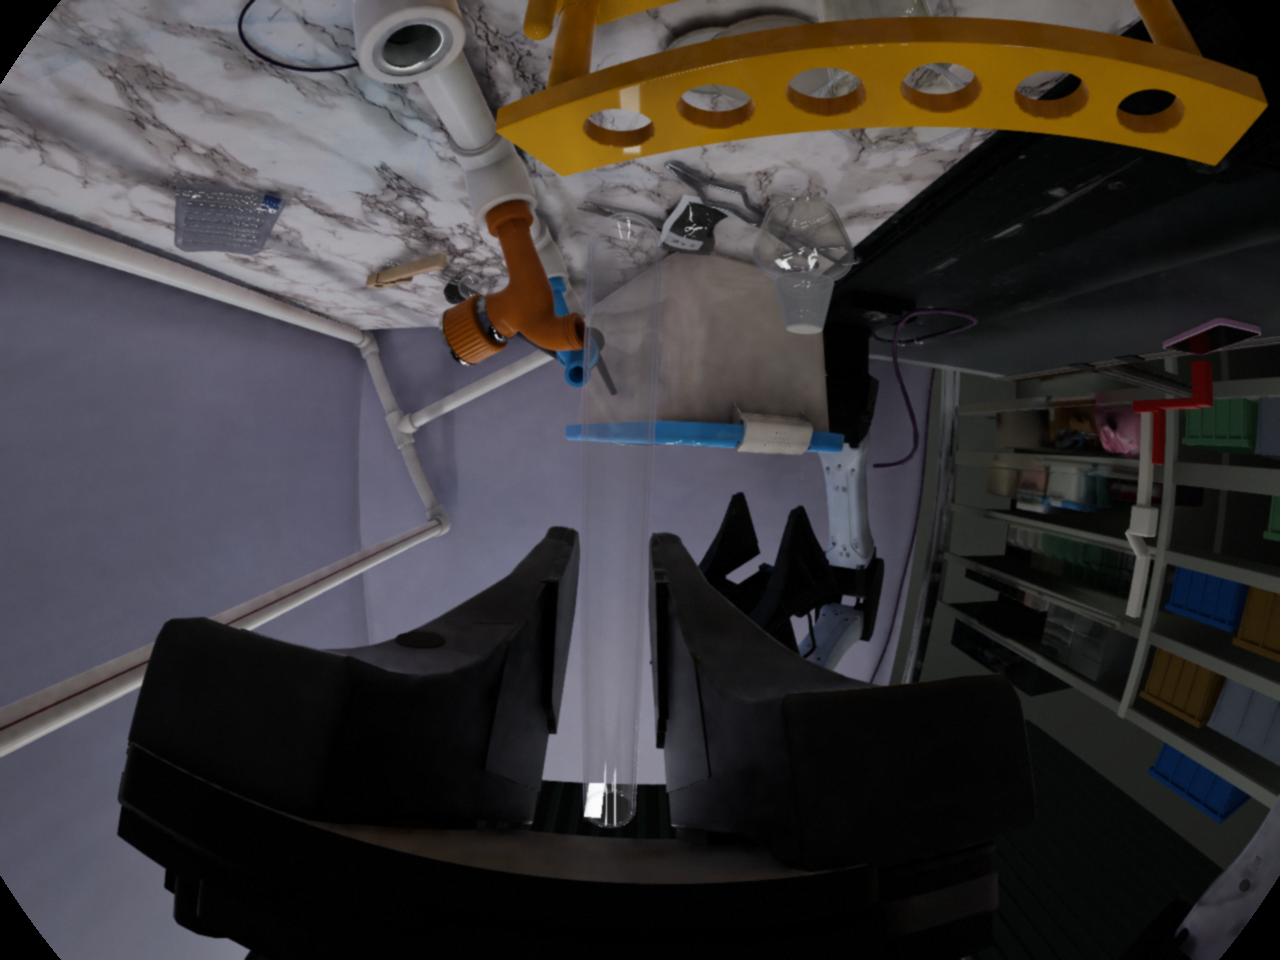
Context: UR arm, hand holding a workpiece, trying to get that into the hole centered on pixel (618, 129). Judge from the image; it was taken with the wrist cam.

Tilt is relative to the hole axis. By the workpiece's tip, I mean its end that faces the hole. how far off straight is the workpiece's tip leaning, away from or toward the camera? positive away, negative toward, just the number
-9°
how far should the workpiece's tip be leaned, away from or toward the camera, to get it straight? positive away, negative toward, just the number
+9°
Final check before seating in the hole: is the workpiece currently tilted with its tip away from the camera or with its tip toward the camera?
It is tilted with its tip 9° toward the camera.
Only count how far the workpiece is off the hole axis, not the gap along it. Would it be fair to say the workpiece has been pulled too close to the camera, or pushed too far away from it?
pulled
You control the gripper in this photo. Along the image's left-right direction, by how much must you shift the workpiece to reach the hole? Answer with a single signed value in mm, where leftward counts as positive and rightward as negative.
+4.0 mm
